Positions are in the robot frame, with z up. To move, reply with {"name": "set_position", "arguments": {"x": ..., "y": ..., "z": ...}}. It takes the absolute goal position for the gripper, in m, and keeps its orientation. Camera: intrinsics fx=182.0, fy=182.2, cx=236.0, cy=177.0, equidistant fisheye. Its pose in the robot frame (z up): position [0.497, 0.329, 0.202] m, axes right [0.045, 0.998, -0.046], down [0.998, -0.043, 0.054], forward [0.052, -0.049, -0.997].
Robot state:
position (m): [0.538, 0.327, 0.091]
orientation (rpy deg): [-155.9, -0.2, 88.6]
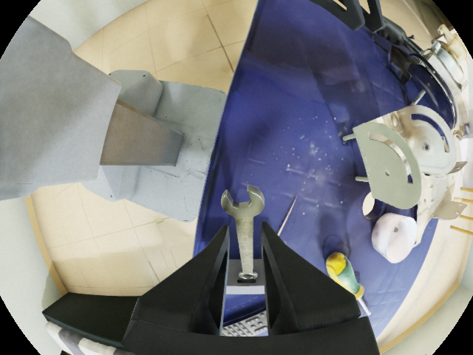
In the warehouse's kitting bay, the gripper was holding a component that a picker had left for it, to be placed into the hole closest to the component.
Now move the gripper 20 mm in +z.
{"name": "set_position", "arguments": {"x": 0.538, "y": 0.327, "z": 0.111}}
